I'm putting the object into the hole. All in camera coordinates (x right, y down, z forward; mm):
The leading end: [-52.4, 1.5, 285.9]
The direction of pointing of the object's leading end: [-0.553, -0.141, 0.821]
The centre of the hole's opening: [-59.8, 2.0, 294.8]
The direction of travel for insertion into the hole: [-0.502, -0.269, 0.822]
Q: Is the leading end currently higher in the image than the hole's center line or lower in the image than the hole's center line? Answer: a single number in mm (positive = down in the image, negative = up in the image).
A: -3
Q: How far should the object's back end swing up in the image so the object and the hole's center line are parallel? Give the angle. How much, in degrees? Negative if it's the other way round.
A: -7
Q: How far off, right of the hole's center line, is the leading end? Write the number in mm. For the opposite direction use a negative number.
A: 2
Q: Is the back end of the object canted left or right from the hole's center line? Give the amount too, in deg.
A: Right, 4°
